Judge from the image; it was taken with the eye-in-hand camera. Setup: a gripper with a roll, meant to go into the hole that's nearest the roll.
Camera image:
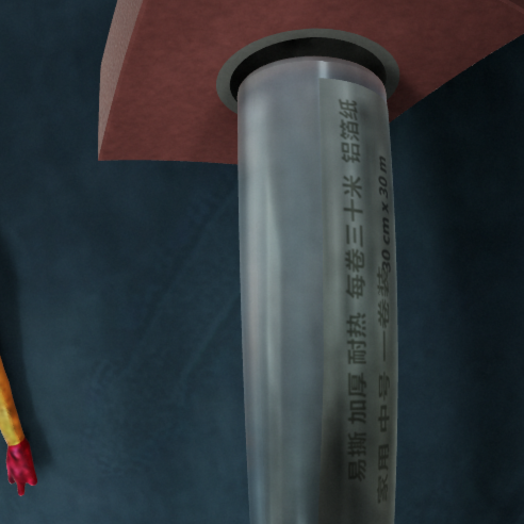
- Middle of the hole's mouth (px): (308, 83)
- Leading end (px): (311, 88)
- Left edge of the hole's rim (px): (231, 93)
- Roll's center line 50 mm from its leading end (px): (317, 254)
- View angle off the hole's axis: 53°
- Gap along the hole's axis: 3.9 mm
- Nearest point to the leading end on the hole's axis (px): (309, 93)
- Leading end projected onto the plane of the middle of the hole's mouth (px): (310, 77)

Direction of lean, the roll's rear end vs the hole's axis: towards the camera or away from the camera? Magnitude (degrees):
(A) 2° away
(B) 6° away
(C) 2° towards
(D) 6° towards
B

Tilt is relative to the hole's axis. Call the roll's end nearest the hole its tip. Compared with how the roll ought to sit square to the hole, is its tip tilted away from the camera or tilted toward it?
Toward it

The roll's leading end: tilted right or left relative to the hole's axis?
Right

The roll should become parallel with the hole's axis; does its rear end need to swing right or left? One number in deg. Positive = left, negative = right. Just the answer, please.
-4

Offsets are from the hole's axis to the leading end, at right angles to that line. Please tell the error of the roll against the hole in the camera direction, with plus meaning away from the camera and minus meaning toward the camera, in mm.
-2.6 mm

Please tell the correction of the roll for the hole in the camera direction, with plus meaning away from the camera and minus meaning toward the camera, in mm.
+2.6 mm
